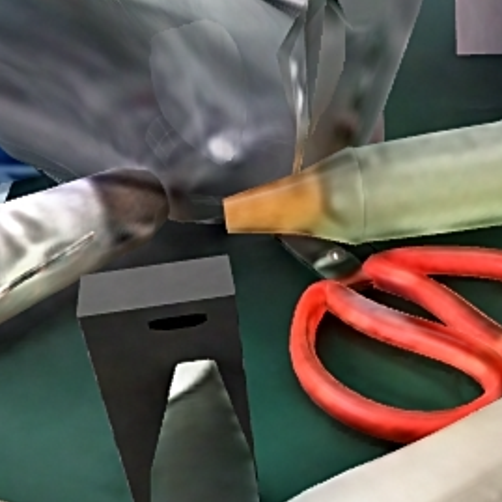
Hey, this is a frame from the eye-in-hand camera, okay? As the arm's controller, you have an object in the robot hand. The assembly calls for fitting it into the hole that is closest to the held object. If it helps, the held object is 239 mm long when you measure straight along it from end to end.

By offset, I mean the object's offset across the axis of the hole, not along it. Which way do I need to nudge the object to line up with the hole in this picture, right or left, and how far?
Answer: Left, 3 mm
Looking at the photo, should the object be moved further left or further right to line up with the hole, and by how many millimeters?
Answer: Further left, 3 mm
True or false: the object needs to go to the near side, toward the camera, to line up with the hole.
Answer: True
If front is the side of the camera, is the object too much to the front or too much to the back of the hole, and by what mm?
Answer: Too much to the back, 9 mm.
